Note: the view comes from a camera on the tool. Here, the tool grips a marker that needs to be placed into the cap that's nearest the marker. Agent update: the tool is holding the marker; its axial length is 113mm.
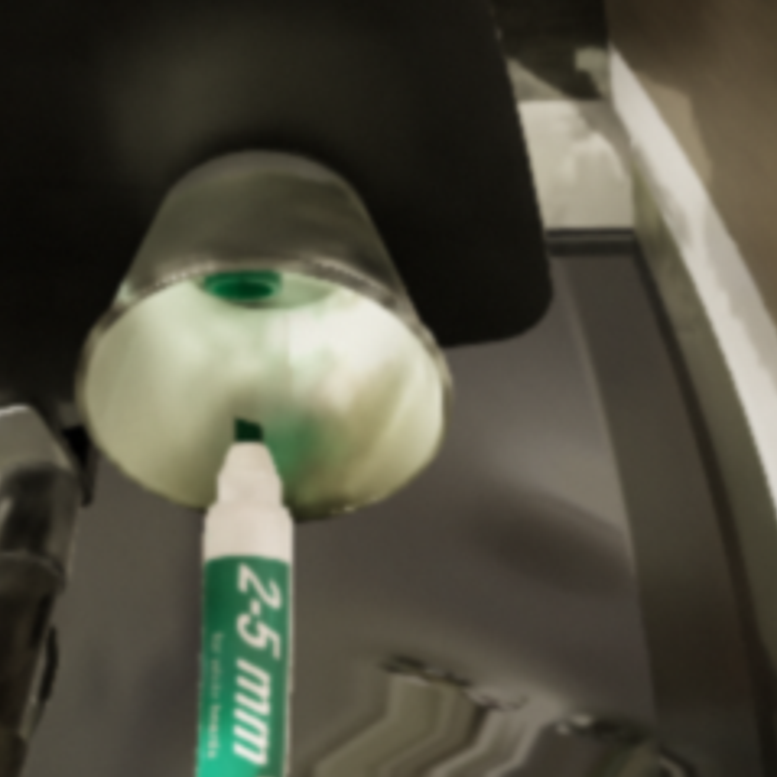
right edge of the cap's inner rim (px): (273,290)
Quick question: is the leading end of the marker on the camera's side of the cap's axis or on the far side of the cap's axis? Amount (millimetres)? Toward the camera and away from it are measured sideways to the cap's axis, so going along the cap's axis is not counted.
Unclear from this view: somewhere between 14.0 mm to the camera's side and 4.0 mm to the camera's side. I'd look again from closer, or from another side.
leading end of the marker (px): (246,418)
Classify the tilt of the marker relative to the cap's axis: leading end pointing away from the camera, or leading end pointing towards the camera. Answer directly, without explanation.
away
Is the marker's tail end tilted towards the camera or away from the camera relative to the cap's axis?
towards
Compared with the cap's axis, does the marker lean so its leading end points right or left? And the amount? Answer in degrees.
0°
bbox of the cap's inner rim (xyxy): [213, 281, 273, 298]
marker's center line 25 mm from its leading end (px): (245,537)
